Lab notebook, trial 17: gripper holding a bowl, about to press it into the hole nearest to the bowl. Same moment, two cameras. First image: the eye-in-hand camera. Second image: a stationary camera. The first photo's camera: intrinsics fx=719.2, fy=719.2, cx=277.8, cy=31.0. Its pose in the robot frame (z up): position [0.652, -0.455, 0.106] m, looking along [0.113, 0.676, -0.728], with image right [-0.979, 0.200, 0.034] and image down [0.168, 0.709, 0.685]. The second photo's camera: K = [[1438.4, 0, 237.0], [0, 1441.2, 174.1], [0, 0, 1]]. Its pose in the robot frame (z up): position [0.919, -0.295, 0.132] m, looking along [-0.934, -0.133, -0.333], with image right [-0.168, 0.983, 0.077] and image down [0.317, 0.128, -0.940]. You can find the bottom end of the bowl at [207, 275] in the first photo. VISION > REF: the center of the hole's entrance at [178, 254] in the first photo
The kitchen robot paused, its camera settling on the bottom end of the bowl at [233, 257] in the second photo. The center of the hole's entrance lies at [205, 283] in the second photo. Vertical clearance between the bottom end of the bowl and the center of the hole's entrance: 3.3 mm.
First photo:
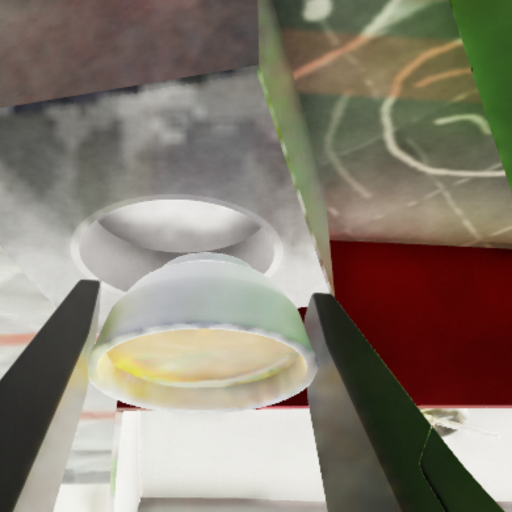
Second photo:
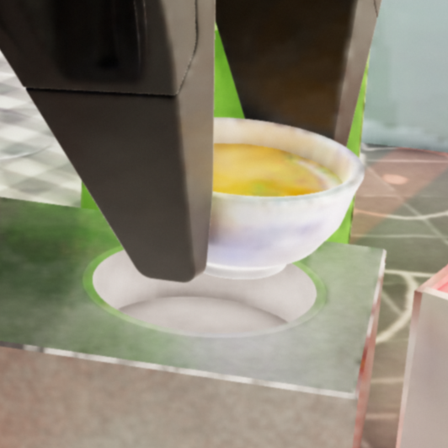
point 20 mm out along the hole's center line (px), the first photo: [170, 356]
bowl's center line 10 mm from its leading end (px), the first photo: [205, 325]
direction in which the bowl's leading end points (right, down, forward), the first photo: [-0.03, -0.70, 0.72]
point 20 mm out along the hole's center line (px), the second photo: [213, 173]
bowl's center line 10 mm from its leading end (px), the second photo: [238, 204]
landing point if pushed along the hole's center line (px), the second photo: [231, 274]
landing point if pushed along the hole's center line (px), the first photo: [207, 260]
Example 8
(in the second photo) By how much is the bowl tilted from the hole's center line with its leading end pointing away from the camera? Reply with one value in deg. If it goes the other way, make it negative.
0
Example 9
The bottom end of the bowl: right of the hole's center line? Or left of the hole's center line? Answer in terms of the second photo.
right
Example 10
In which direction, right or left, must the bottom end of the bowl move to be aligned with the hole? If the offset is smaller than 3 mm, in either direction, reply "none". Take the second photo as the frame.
left
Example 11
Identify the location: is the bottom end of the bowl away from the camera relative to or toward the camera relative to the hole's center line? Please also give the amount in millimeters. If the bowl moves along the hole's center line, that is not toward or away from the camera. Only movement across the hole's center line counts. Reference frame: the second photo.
away, 5 mm
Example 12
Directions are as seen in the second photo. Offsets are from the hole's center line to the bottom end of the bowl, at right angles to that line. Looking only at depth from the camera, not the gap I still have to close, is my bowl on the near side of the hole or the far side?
It's on the far side.
